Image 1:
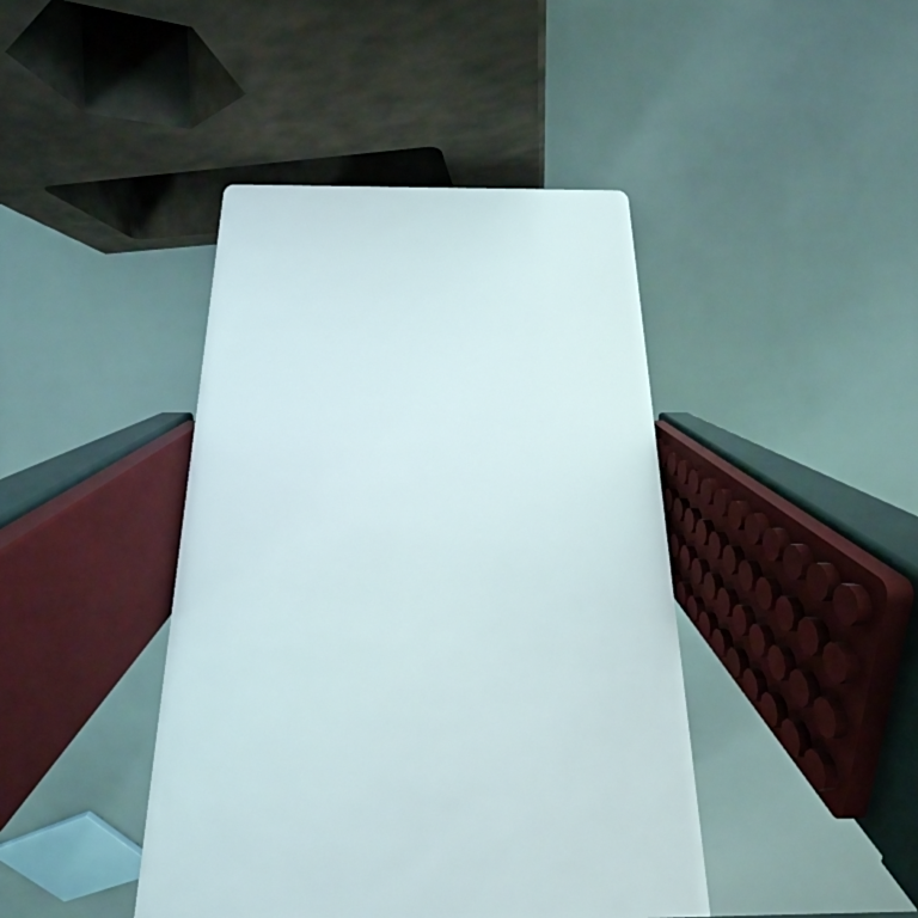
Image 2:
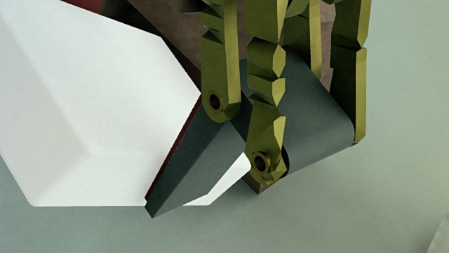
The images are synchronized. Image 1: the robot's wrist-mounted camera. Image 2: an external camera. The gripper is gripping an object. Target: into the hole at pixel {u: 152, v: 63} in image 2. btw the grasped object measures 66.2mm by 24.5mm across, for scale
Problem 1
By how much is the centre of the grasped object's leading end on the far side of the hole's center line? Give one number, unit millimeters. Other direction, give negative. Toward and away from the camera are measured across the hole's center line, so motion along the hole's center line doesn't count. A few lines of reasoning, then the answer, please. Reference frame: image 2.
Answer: Image 2: leading end at (183, 119), hole at (152, 63)
Image 1: leading end at (428, 231), hole at (265, 199)
Let g be the gap along the axis, d the offset away from image 2's camera, and s the offset downward in image 2
s ≈ 23.5 mm
In image 2 it looks -9.1 mm out along the axis: 0.67 g + 0.74 d - 0.04 s = -9.1
In image 1 it looks 3.3 mm out along the axis: 0.93 g + 0.35 d + 0.13 s = 3.3
Solving: g = 6.7 mm, d = -17.1 mm
Final answer: -17.1
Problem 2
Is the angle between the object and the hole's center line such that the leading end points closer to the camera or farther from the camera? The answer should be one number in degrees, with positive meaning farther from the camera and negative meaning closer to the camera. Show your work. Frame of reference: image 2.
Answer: Leading end at (183, 119)
50 mm back along its center line: (112, 105)
If it were straight, that would be at (89, 139)
The difference has a component of 24.2 px closer to the camera
At about 2.09 px/mm, that's 24.2 / 2.09 = 11.6 mm
Its tail end leans asin(11.6 / 50) = 13° that way, so its leading end points farther from the camera
Final answer: +13
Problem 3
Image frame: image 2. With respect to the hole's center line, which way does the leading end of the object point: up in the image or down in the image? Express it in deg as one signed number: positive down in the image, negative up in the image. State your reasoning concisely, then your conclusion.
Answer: Leading end at (183, 119)
50 mm back along its center line: (112, 105)
If it were straight, that would be at (89, 139)
The difference has a component of 30.1 px up in the image
At about 3.0 px/mm, that's 30.1 / 3.0 = 10.0 mm
Its tail end leans asin(10.0 / 50) = 12° that way, so its leading end points down in the image
Final answer: +12
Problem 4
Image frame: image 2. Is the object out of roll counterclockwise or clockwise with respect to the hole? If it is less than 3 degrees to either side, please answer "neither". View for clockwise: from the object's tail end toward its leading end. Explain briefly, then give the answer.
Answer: Across its leading end, its midline runs from (161, 139) to (206, 98)
Matched to the hole, that would run from (164, 143) to (203, 94)
So it's rolled about 10° clockwise
Final answer: Clockwise
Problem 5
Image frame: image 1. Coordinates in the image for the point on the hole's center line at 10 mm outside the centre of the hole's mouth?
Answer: (267, 255)
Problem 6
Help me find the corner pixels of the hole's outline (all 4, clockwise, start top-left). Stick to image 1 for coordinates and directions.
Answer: (38, 186), (439, 145), (460, 211), (135, 240)
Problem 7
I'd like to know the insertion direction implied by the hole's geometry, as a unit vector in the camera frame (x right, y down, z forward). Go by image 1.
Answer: [-0.04, -1.00, 0.01]
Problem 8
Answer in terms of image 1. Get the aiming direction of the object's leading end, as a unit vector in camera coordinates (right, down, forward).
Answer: [-0.01, -0.95, 0.31]
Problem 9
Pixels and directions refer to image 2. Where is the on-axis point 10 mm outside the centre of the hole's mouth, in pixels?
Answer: (135, 66)
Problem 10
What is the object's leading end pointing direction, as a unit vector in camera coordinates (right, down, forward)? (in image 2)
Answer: [0.43, 0.08, 0.90]
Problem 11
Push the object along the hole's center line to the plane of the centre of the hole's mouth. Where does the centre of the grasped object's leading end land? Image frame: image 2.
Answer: (195, 116)
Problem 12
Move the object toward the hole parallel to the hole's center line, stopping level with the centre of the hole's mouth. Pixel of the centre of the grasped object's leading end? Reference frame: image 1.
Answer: (427, 192)
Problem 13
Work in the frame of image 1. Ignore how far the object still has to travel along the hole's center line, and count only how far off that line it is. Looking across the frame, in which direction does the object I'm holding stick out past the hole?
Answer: To the right.
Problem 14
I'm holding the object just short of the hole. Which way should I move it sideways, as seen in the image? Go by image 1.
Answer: Left.
